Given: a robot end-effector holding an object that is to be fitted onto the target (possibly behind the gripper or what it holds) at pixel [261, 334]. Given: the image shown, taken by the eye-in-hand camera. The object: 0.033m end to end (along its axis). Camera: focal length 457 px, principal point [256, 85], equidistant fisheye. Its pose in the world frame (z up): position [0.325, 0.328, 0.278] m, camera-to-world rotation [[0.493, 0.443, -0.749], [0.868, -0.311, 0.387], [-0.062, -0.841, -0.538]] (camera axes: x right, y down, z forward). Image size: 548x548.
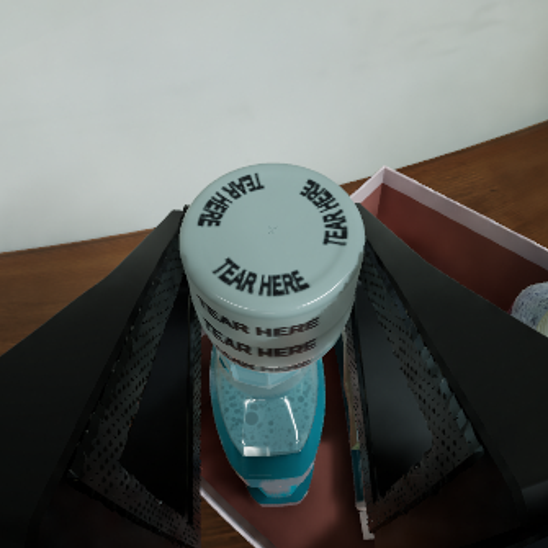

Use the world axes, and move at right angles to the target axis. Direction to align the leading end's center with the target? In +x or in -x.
-x
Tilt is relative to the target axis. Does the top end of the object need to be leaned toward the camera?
No
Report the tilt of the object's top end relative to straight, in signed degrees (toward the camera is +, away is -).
+6°
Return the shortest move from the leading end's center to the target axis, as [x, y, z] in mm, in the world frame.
[-8.5, 0.0, 0.0]
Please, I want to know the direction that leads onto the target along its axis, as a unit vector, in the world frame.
[0.00, 0.00, -1.00]
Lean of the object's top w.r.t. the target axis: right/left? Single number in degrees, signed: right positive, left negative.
1
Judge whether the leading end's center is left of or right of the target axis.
right
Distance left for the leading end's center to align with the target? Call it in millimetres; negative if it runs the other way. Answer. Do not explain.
3.7
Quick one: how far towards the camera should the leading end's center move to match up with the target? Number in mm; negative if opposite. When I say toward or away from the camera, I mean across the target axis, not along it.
-7.6
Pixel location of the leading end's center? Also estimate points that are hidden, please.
[274, 307]
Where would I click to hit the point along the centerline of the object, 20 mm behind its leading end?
[272, 265]
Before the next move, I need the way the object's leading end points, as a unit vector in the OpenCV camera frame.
[0.04, 0.78, 0.62]
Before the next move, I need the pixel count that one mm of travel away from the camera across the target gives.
3.1
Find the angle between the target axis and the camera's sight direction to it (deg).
26
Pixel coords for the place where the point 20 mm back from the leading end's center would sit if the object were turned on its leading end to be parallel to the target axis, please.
[270, 256]
